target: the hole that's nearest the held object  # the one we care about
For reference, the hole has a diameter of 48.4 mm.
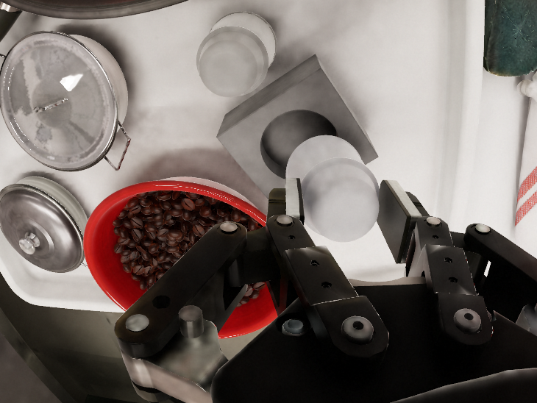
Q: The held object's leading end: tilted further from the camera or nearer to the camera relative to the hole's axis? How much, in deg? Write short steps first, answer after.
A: Leading end at (324,173)
50 mm back along its center line: (339,198)
If it were straight, that would be at (334,225)
The difference has a component of 22.9 px nearer to the camera
At about 1.72 px/mm, that's 22.9 / 1.72 = 13.3 mm
Its back end leans asin(13.3 / 50) = 15° that way, so its leading end points further from the camera
Answer: 15 degrees further
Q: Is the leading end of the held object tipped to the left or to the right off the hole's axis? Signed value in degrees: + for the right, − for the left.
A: -4
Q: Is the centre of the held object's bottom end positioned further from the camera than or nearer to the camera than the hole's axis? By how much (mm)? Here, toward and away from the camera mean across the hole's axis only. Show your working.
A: Leading end at (324,173), hole at (300,147)
Gap along the axis ≈ 13.7 mm
Pushed straight in, it lands at (322,162)
Its miss has a component of 18.8 px further from the camera
Scale that way ≈ 1.45 px/mm
Offset = 18.8 / 1.45 = 13.0 mm
Answer: 13.0 mm further
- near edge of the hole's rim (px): (293,110)
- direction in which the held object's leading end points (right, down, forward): [-0.01, -0.17, 0.99]
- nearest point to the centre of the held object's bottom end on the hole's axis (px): (301,157)
